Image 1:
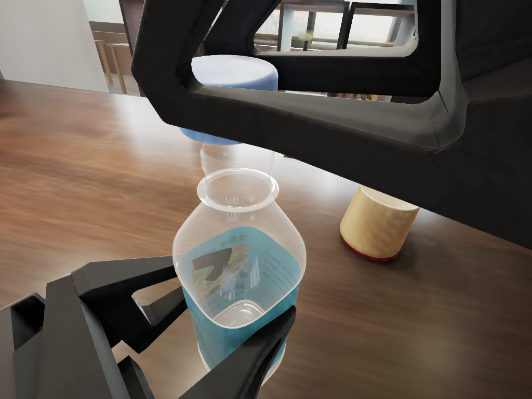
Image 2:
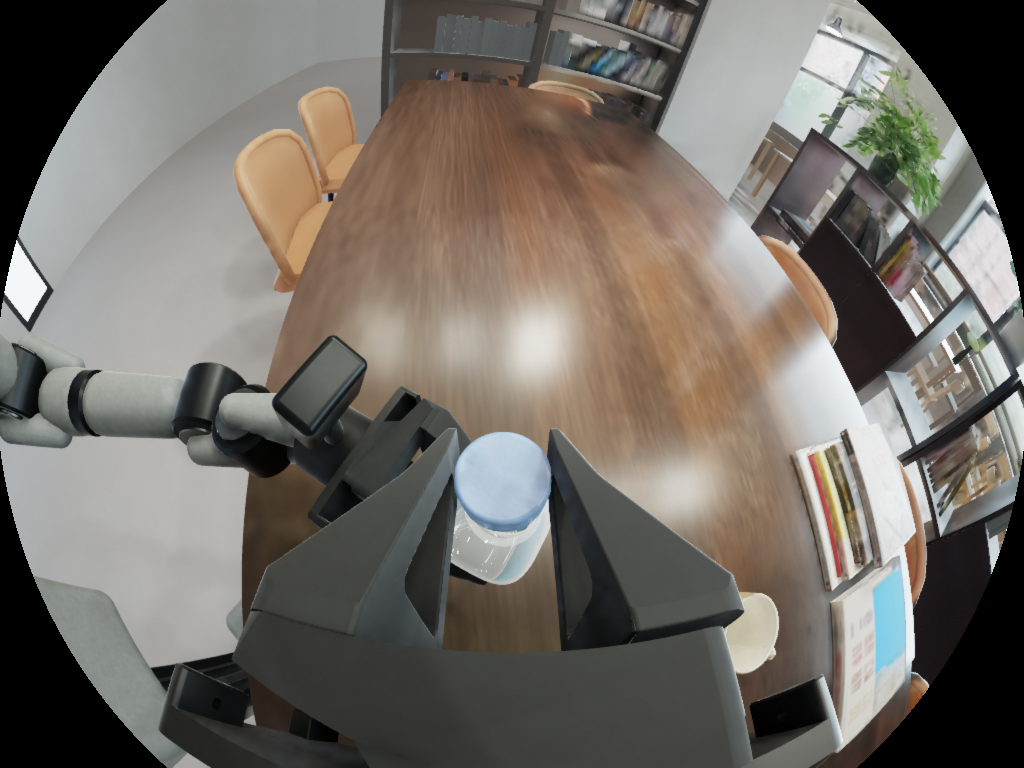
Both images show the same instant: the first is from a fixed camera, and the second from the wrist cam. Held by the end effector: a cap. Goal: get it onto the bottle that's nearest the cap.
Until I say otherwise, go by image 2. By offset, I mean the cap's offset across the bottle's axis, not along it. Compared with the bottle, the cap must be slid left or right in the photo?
Right
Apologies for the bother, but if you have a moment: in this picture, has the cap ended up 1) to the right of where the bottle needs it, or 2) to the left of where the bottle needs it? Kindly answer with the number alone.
2
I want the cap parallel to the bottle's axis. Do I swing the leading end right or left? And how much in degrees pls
left, 9 degrees
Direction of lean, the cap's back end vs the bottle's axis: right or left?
left
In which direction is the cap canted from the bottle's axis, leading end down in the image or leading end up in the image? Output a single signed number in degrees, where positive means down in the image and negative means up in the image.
-1
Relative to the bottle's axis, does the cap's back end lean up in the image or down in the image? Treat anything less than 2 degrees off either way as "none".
none
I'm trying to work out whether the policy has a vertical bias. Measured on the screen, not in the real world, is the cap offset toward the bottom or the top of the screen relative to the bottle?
Top
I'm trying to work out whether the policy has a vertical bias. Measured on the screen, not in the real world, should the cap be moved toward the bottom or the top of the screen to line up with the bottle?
Bottom
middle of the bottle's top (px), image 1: (238, 148)
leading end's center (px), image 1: (228, 121)
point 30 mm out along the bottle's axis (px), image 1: (238, 49)
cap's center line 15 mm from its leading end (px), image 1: (223, 69)
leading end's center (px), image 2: (503, 488)
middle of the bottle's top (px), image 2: (510, 499)
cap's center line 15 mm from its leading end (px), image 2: (502, 476)
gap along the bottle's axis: 0.010 m
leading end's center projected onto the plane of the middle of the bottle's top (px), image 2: (499, 495)
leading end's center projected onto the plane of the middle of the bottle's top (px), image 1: (229, 151)
